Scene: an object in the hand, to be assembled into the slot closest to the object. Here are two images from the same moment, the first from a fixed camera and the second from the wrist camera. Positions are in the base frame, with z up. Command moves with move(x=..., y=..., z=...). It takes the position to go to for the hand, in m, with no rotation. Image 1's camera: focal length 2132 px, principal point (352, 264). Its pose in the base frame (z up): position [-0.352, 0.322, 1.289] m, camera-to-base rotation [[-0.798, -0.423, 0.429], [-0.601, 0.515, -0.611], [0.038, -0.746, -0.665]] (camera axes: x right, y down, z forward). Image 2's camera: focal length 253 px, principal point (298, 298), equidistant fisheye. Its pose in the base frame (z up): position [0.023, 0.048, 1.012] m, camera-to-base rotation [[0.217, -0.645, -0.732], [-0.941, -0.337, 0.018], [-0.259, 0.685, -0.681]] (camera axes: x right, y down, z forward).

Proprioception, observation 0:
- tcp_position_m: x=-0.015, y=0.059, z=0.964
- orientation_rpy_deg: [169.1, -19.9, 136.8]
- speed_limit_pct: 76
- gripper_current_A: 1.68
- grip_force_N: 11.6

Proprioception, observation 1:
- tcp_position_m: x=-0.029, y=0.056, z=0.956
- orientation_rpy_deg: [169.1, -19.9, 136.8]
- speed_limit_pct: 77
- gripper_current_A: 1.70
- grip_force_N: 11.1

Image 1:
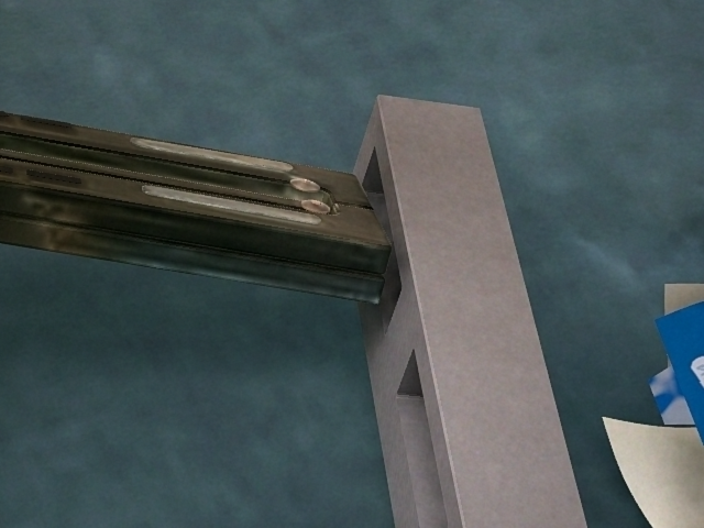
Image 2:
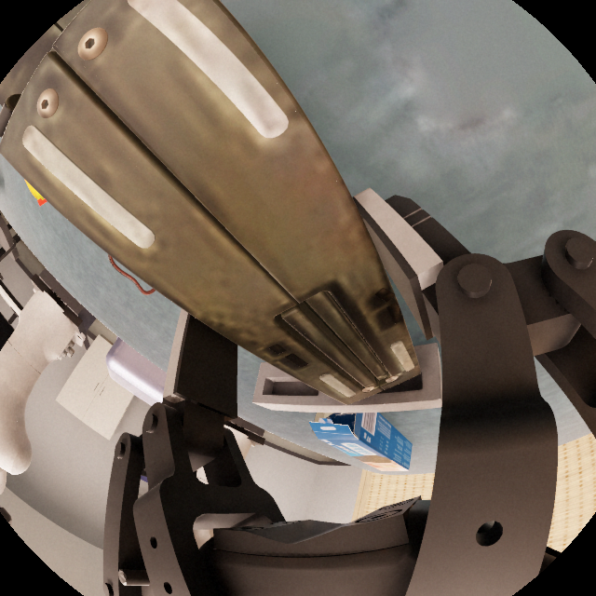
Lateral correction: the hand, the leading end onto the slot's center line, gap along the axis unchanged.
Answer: move(x=-0.029, y=0.056, z=0.956)
